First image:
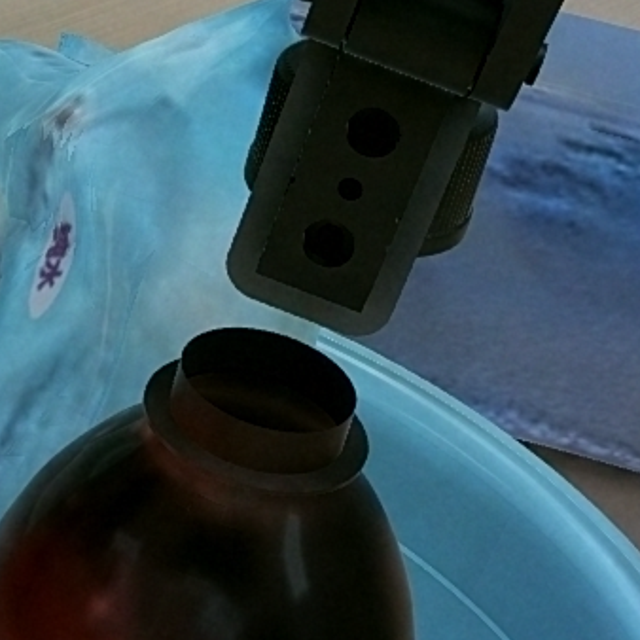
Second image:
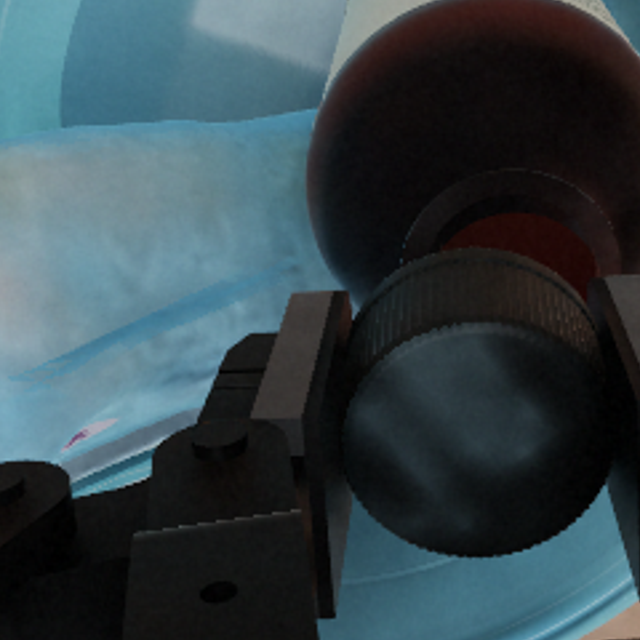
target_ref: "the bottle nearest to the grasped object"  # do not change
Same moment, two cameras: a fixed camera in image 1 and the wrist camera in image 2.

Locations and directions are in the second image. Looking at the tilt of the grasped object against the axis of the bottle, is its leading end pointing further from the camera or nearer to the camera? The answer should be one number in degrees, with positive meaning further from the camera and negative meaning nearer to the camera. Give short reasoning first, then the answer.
Leading end at (473, 365)
10 mm back along its center line: (476, 409)
If it were straight, that would be at (476, 409)
The difference has a component of 0.4 px further from the camera
At about 7.87 px/mm, that's 0.4 / 7.87 = 0.1 mm
Its rear end leans asin(0.1 / 10) = 1° that way, so its leading end points nearer to the camera
Final answer: -1

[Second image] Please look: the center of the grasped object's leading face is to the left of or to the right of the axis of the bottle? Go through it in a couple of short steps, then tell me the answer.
Leading end at (473, 365), bottle at (510, 274)
Gap along the axis ≈ 33.7 mm
Pushed straight on, it lands at (465, 251)
Its miss has a component of 42.8 px to the left
Scale that way ≈ 6.92 px/mm
Offset = 42.8 / 6.92 = 6.2 mm
Final answer: left

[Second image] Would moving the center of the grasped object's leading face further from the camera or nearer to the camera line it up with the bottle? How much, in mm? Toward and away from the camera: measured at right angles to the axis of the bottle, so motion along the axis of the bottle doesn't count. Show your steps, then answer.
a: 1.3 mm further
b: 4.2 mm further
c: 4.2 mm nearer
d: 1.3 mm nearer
The second image: leading end at (473, 365), bottle at (510, 274)
The first image: leading end at (354, 198), bottle at (256, 418)
Let g be the gap along the axis, d the offset away from the second image's camera, and s the offset to the right in the second image
s ≈ -6.2 mm
In the second image it looks 10.0 mm out along the axis: 0.42 g + 0.91 d + 0.04 s = 10.0
In the first image it looks 31.9 mm out along the axis: 0.85 g - 0.03 d - 0.53 s = 31.9
Solving: g = 33.5 mm, d = -4.2 mm
Final answer: b

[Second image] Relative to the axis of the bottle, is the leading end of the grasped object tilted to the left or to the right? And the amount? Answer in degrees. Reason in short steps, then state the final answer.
Leading end at (473, 365)
10 mm back along its center line: (476, 409)
If it were straight, that would be at (476, 409)
The difference has a component of 0.7 px to the left
At about 8.97 px/mm, that's 0.7 / 8.97 = 0.1 mm
Its rear end leans asin(0.1 / 10) = 1° that way, so its leading end points to the right
Final answer: right, 1 degree

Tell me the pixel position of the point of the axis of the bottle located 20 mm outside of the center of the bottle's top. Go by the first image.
(293, 297)

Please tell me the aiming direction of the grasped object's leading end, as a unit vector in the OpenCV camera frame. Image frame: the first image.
[-0.21, 0.88, 0.43]

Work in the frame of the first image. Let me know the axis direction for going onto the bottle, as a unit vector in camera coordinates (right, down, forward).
[-0.22, 0.87, 0.44]

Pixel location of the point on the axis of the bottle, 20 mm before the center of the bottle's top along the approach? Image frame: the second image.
(520, 339)

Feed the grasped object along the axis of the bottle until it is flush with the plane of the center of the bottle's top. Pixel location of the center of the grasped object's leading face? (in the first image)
(291, 404)
